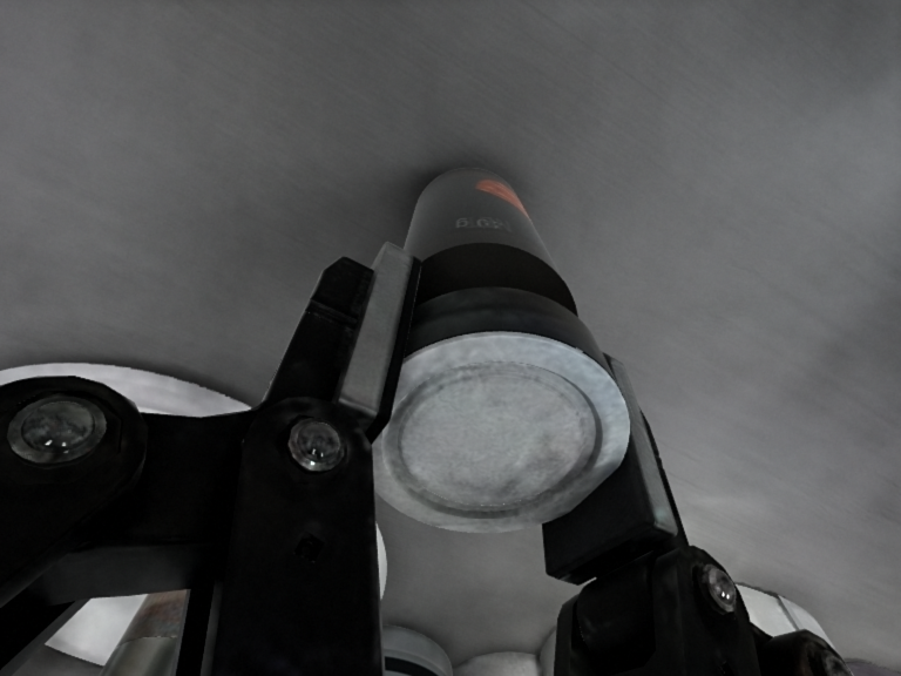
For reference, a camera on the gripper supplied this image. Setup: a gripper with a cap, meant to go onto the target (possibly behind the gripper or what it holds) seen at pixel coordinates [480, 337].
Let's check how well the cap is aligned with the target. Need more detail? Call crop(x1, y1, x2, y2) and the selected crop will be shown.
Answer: crop(290, 100, 730, 540)
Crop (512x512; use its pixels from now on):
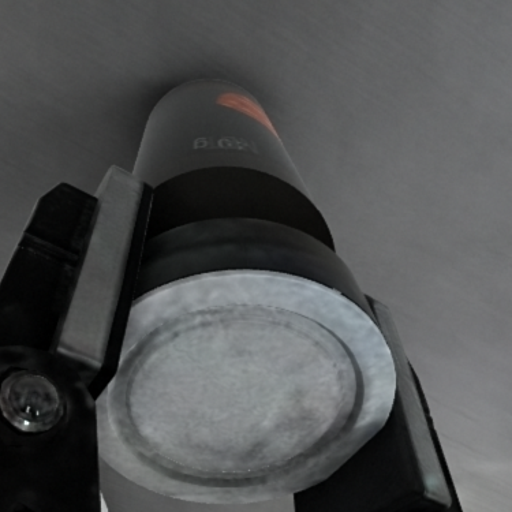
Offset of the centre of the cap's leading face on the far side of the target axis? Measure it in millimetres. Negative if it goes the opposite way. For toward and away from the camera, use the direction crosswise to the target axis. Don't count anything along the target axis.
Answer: 0
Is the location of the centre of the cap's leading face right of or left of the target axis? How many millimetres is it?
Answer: 0 mm
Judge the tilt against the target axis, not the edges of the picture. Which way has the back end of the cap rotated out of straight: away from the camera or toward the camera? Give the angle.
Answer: Away from the camera, 5°
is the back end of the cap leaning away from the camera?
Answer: yes
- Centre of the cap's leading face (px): [227, 341]
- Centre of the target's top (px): [221, 276]
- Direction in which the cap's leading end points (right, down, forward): [-0.01, -0.55, 0.84]
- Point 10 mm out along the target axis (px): [224, 305]
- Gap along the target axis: 20 mm
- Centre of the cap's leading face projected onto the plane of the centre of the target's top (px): [220, 277]
